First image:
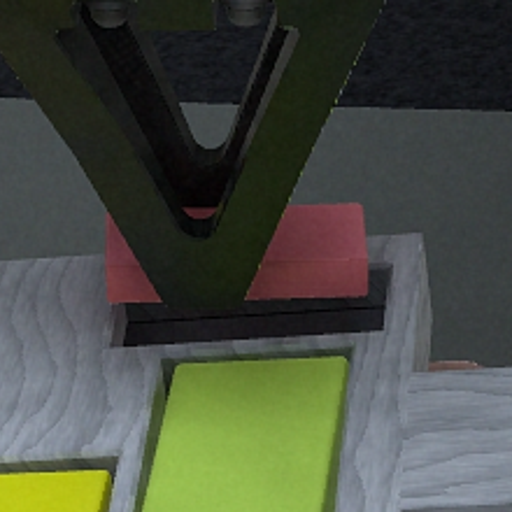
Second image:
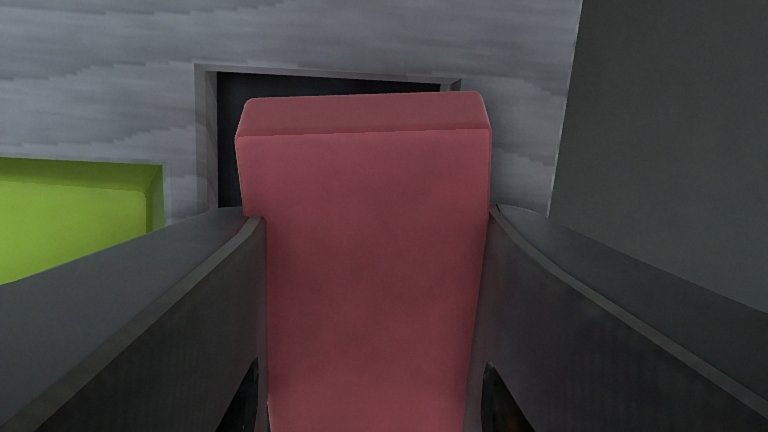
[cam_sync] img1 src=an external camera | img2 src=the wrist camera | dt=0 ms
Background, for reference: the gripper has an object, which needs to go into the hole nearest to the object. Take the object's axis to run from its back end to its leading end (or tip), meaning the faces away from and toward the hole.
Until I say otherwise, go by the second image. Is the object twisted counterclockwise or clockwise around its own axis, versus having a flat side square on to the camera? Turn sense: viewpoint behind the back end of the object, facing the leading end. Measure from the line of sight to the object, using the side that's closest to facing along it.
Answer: counterclockwise

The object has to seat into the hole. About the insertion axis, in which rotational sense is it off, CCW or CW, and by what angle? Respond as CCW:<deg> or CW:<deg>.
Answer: CCW:5.6

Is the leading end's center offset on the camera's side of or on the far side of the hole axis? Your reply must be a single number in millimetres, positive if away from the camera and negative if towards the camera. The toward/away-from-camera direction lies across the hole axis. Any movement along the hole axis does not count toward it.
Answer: -2.0

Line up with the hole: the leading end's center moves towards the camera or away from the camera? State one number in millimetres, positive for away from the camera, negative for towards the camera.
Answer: 2.0

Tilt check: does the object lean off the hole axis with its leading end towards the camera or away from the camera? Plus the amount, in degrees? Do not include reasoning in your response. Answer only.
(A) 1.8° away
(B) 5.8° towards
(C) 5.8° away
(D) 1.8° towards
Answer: B

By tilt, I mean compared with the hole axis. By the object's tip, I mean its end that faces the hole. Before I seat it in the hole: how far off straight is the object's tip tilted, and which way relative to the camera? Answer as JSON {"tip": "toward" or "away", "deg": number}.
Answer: {"tip": "toward", "deg": 5.8}

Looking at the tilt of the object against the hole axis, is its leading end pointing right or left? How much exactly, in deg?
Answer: right, 0.9°

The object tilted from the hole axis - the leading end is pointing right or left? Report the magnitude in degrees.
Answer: right, 0.9°
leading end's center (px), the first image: (236, 272)
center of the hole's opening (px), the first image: (249, 304)
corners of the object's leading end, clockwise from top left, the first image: (107, 247), (362, 240), (368, 298), (106, 305)
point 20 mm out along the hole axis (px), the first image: (235, 199)
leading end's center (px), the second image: (372, 308)
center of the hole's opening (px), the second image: (318, 307)
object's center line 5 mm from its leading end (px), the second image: (372, 342)
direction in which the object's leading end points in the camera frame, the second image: [-0.02, -0.51, 0.86]
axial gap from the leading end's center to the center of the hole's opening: 3.5 mm
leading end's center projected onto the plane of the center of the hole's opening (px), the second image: (371, 290)
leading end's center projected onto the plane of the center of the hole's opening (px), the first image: (238, 290)
